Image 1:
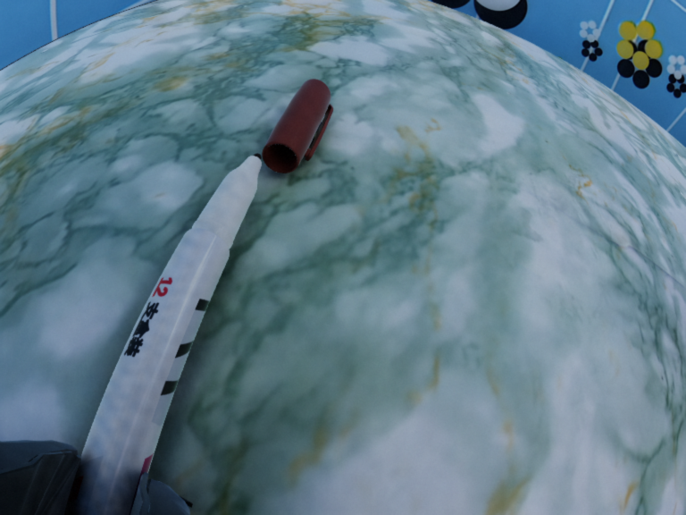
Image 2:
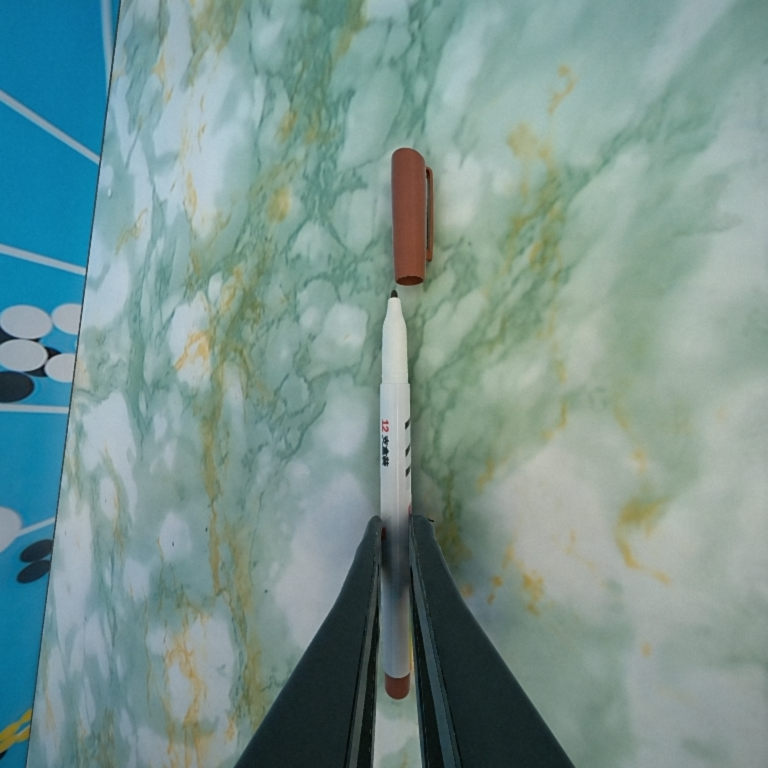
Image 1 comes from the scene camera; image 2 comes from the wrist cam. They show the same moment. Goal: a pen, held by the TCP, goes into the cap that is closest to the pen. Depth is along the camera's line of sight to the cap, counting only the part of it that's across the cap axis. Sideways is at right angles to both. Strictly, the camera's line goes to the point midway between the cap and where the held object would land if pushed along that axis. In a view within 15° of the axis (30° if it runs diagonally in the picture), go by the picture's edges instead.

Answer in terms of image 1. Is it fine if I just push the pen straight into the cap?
No. Tilt the pen's rear end 3 degrees further from the camera, pivoting on its leading end. Shift the pen 5 mm to the right. Then push it straight in.
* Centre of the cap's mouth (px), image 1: (280, 158)
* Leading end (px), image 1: (258, 154)
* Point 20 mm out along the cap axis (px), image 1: (254, 209)
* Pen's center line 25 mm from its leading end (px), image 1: (221, 219)
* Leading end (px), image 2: (394, 289)
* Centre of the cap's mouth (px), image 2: (409, 280)
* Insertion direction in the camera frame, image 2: [-0.01, -1.00, -0.02]
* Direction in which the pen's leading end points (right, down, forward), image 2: [-0.01, -1.00, 0.04]
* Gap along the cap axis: 3 mm
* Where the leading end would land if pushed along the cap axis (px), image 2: (394, 280)
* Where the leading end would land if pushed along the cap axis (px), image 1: (262, 148)
